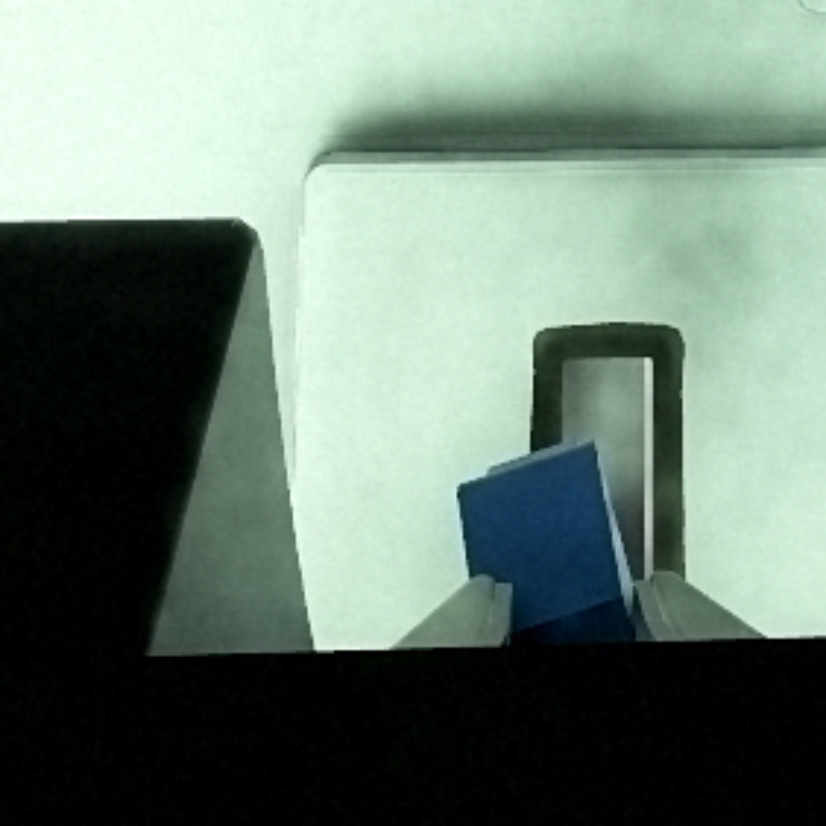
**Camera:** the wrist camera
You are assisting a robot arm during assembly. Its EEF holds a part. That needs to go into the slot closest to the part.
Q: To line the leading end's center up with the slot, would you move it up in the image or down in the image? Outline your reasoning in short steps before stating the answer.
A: Leading end at (566, 588), slot at (607, 489)
Gap along the axis ≈ 20.1 mm
Pushed straight in, it lands at (557, 522)
Its miss has a component of 31.9 px down in the image
Scale that way ≈ 13.77 px/mm
Offset = 31.9 / 13.77 = 2.3 mm
Answer: Up

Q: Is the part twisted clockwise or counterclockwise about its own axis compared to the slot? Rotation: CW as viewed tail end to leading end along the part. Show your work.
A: Across its leading end, its midline runs from (521, 604) to (611, 573)
Matched to the slot, that would run from (519, 589) to (613, 588)
So it's rolled about 16° counterclockwise
Answer: Counterclockwise

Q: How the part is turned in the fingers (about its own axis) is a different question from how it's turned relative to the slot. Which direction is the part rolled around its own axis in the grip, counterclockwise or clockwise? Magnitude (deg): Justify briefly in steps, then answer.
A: Across its leading end, its midline runs from (521, 604) to (611, 573)
Square in the fingers, that would run from (519, 590) to (613, 587)
So it's rolled about 16° counterclockwise
Answer: 16 degrees counterclockwise

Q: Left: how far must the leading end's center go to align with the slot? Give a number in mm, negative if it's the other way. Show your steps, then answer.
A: Leading end at (566, 588), slot at (607, 489)
Gap along the axis ≈ 20.1 mm
Pushed straight in, it lands at (557, 522)
Its miss has a component of 49.4 px left
Scale that way ≈ 12.64 px/mm
Offset = 49.4 / 12.64 = 3.9 mm
Answer: -3.9

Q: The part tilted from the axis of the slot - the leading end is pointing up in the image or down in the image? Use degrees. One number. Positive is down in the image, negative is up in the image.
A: 0
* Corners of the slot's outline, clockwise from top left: (561, 358), (654, 356), (654, 622), (558, 625)
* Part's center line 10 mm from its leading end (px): (568, 629)
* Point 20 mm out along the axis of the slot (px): (622, 551)
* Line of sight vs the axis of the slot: 12 degrees
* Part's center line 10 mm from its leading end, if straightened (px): (572, 628)
